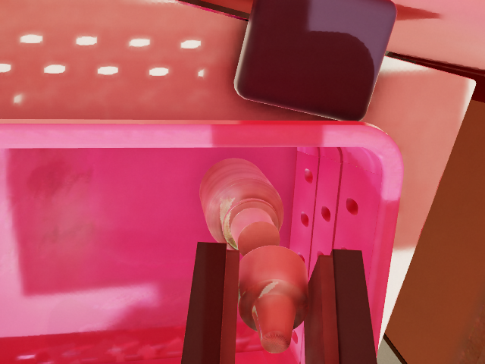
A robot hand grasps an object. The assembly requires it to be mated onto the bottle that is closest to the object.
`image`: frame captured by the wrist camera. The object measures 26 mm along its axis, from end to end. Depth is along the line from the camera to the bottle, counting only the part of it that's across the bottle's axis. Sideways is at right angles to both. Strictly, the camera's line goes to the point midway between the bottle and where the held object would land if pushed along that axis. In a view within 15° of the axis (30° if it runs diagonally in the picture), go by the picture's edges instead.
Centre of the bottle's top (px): [258, 241]
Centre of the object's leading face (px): [271, 274]
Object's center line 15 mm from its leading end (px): [273, 311]
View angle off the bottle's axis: 28 deg
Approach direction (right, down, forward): [-0.19, -0.32, 0.93]
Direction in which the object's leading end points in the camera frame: [0.01, -0.45, 0.89]
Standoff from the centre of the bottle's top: 16 mm
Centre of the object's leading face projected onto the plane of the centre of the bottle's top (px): [258, 248]
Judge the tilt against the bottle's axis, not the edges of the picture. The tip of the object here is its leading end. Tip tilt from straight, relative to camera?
3° toward the camera.
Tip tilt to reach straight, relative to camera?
3° away from the camera.
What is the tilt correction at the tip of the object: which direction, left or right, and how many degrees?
Left, 14°
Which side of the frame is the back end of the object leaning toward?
Left
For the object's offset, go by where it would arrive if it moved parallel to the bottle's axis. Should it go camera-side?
Yes.
